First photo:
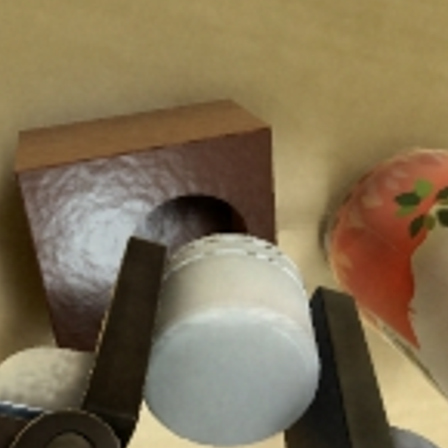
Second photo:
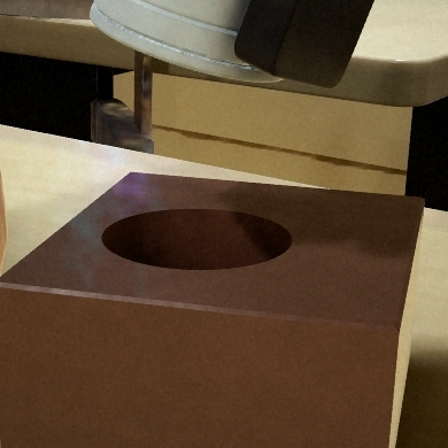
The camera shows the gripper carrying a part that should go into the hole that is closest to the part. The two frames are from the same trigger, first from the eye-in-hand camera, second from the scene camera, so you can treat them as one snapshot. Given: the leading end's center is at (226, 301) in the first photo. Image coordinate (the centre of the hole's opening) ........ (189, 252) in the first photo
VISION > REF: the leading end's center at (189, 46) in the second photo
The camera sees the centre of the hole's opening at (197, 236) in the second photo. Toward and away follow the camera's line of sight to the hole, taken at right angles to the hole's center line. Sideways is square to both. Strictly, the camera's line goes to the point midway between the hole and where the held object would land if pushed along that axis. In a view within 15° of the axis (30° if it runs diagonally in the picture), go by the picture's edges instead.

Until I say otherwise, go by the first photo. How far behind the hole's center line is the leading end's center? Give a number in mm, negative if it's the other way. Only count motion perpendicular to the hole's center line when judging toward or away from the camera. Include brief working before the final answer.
The first photo: leading end at (226, 301), hole at (189, 252)
The second photo: leading end at (189, 46), hole at (197, 236)
Let g be the gap along the axis, d the offset away from the first photo's camera, and s the offset to the right in the first photo
s ≈ 2.0 mm
In the first photo it looks 12.1 mm out along the axis: 0.51 g + 0.86 d - 0.01 s = 12.1
In the second photo it looks 29.3 mm out along the axis: 0.94 g + 0.33 d - 0.03 s = 29.3
Solving: g = 33.2 mm, d = -5.6 mm
=> -5.6

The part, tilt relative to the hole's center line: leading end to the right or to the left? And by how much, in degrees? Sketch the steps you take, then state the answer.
Leading end at (226, 301)
20 mm back along its center line: (231, 372)
If it were straight, that would be at (263, 365)
The difference has a component of 31.4 px to the left
At about 6.07 px/mm, that's 31.4 / 6.07 = 5.2 mm
Its rear end leans asin(5.2 / 20) = 15° that way, so its leading end points to the right
=> 15 deg right
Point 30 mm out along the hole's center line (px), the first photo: (224, 318)
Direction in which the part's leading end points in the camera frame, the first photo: [-0.05, -0.39, 0.92]
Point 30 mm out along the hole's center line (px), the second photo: (199, 59)
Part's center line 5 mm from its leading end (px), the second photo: (198, 15)
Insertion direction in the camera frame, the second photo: [-0.02, 0.93, 0.36]
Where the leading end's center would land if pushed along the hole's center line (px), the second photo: (188, 247)
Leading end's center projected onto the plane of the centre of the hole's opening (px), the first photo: (187, 231)

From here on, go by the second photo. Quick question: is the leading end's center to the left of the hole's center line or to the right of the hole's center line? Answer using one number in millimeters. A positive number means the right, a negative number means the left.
-1.5

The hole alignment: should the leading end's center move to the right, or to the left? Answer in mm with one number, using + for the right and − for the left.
1.5
